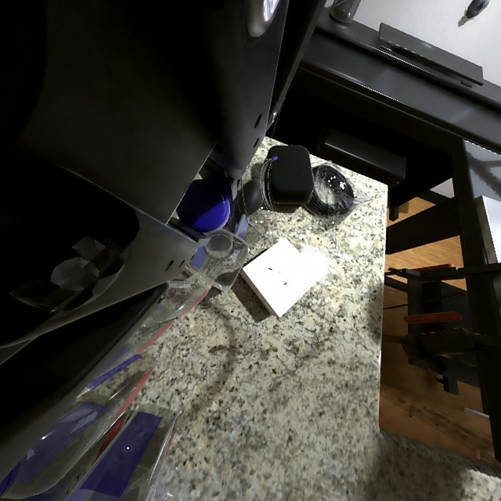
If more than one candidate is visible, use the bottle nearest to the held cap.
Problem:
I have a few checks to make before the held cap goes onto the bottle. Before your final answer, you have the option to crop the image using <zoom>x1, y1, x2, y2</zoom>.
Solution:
<zoom>150, 150, 270, 270</zoom>
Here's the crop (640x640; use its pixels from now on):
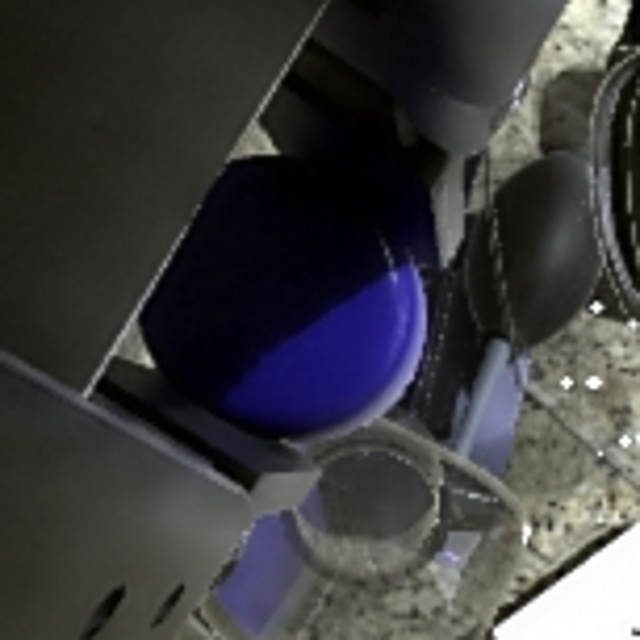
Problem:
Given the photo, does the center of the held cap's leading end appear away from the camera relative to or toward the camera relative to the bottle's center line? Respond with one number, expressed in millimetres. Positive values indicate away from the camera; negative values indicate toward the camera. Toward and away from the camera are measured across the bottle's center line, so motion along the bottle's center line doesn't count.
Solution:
7.0
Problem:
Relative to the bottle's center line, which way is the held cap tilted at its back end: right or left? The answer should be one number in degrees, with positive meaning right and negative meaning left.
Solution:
-8
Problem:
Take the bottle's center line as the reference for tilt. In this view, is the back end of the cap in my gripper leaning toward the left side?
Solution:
Yes
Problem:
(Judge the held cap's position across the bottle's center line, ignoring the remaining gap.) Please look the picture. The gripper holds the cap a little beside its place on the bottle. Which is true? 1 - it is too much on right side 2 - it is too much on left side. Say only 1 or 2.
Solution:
2
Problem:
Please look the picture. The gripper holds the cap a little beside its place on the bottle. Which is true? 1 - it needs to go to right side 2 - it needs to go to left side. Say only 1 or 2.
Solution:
1
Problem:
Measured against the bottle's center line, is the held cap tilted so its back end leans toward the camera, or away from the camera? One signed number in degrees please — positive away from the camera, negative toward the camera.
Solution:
-22
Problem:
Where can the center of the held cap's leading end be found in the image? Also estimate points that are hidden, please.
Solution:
(304, 320)
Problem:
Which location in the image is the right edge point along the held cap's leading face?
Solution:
(425, 308)
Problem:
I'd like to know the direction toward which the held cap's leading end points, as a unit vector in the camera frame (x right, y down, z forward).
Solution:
[-0.08, -0.10, 0.99]
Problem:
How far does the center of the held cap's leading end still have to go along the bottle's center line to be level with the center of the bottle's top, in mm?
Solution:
35.7 mm
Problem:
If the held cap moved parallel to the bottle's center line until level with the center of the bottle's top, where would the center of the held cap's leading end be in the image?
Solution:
(325, 433)
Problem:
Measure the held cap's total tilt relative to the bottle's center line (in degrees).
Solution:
23 degrees
